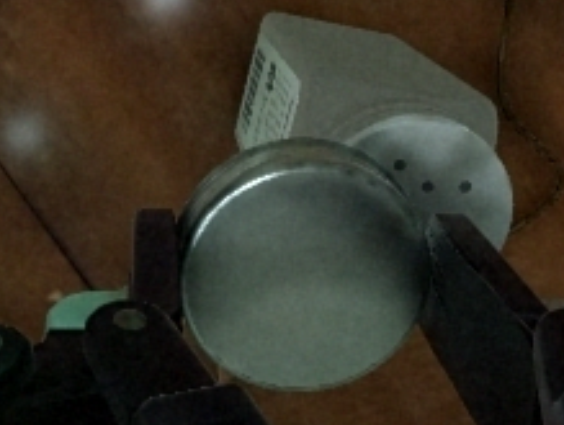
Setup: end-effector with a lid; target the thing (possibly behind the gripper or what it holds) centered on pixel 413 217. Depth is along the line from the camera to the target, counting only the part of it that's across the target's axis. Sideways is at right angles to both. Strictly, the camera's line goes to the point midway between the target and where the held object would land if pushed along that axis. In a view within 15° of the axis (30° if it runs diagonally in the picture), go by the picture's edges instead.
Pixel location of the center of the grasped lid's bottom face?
(295, 254)

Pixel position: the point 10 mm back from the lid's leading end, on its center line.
(304, 280)

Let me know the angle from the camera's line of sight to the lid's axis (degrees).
26.7

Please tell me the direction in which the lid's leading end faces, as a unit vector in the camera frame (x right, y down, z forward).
[-0.01, -0.31, 0.95]

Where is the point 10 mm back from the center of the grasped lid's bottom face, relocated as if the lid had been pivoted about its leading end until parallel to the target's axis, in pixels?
(304, 279)

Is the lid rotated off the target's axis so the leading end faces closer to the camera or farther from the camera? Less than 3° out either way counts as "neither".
neither

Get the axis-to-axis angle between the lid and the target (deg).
1.1
